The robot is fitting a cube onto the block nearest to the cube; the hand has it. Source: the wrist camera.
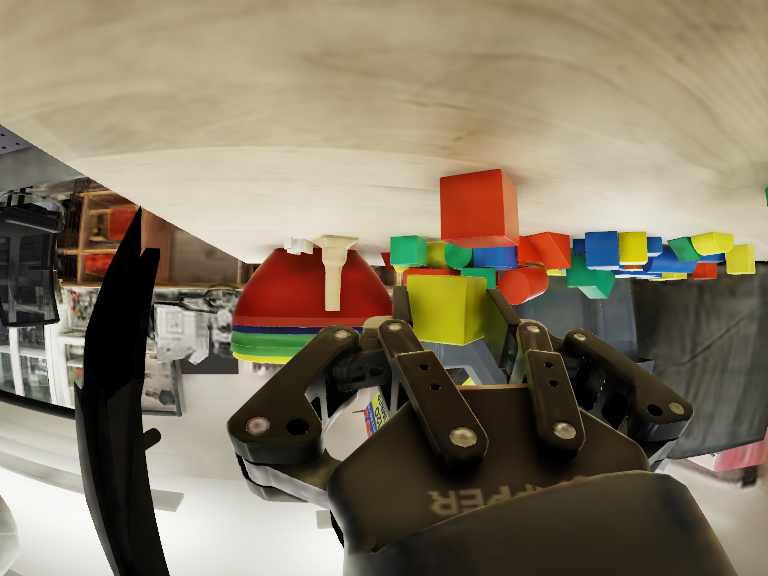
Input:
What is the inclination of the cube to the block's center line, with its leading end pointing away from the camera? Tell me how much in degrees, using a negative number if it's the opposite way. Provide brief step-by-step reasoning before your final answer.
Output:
If it were straight, the cube would be seen about 87° from end-on
It's seen about 89° from end-on
Its tail end leans 89 - 87 = 2° away from the camera, so its leading end points towards the camera
So: -2

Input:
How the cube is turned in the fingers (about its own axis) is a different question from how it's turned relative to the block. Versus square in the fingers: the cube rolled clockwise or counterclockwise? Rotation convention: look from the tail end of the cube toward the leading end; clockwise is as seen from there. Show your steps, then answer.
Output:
Across its leading end, its midline runs from (421, 275) to (477, 276)
Square in the fingers, that would run from (418, 275) to (478, 277)
So it's rolled about 34° counterclockwise
So: counterclockwise

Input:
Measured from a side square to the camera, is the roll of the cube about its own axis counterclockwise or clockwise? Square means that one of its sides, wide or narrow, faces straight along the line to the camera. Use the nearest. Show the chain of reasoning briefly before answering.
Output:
Across its leading end, its midline runs from (421, 275) to (477, 276)
Square to the camera, that would run from (418, 275) to (479, 277)
So it's rolled about 23° counterclockwise
So: counterclockwise

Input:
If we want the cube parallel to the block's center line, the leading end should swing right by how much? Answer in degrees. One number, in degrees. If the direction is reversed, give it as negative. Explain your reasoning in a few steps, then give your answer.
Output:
Leading end at (448, 276)
20 mm back along its center line: (447, 318)
If it were straight, that would be at (448, 319)
The difference has a component of 1.3 px left
At about 2.12 px/mm, that's 1.3 / 2.12 = 0.6 mm
Its tail end leans asin(0.6 / 20) = 2° that way, so its leading end points right
So: -2
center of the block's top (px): (482, 243)
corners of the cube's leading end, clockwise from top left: (406, 274), (466, 275), (487, 277), (434, 276)
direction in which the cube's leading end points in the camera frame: [0.03, -1.00, -0.02]
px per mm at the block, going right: 2.2
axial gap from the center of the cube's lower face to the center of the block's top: 14.9 mm
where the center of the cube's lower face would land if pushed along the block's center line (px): (448, 244)
